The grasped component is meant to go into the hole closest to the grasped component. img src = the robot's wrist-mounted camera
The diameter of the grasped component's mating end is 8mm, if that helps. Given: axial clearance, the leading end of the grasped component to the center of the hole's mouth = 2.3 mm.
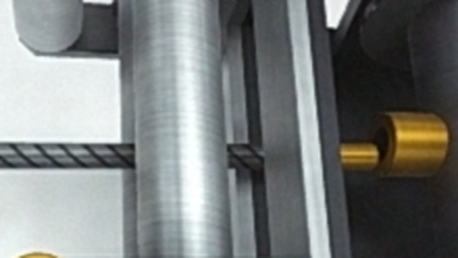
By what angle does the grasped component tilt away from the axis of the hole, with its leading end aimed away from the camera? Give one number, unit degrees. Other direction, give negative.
1
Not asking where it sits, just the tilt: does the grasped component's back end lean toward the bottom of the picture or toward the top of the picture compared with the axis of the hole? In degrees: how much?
1° down
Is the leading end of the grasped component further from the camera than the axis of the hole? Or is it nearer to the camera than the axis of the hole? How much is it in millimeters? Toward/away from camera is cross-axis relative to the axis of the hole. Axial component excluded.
0.1 mm further
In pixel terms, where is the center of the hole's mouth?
[381, 144]
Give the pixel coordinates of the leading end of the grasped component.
[373, 156]
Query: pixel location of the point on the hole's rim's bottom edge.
[380, 159]
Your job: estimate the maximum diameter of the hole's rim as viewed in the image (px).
30
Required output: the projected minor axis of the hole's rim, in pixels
13
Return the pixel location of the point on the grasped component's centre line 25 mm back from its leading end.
[298, 156]
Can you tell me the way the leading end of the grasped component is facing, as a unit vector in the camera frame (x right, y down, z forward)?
[0.99, -0.01, 0.15]
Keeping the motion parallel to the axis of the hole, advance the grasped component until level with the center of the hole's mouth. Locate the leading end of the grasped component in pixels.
[380, 156]
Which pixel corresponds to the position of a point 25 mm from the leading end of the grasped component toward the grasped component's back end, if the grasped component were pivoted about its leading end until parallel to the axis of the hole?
[297, 155]
